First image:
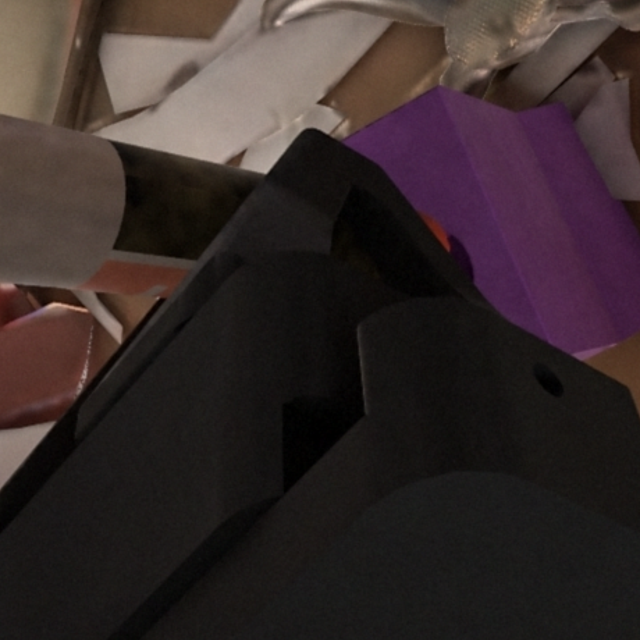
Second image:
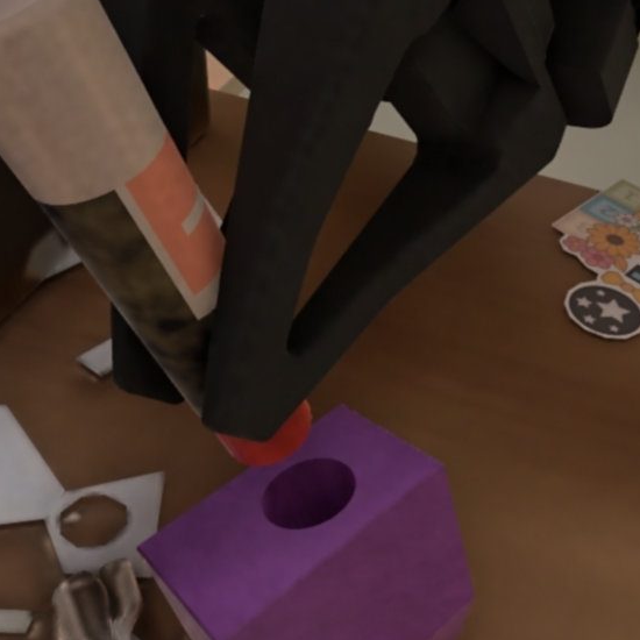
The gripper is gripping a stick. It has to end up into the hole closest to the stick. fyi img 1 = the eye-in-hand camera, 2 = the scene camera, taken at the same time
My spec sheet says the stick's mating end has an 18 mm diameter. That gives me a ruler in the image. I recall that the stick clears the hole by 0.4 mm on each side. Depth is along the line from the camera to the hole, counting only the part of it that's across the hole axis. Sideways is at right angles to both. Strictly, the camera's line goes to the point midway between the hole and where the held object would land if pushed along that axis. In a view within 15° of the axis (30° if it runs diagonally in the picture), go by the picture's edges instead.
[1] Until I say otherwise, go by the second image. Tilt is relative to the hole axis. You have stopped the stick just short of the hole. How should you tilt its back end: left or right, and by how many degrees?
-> Right, 7°
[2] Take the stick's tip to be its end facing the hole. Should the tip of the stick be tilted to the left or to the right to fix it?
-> The tip should be tilted to the left.
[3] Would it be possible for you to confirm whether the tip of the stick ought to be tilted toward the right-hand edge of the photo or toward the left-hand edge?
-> It ought to be tilted toward the left-hand edge.
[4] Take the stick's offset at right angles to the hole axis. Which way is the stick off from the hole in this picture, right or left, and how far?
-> Left, 2.4 mm
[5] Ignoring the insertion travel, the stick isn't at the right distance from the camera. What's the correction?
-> Bring it closer to the camera.
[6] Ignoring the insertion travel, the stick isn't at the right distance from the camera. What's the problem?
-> It's too far from the camera.
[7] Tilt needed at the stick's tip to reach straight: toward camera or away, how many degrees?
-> Toward, 14°
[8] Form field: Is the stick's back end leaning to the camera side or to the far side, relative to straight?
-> The back end leans 14° to the camera side.
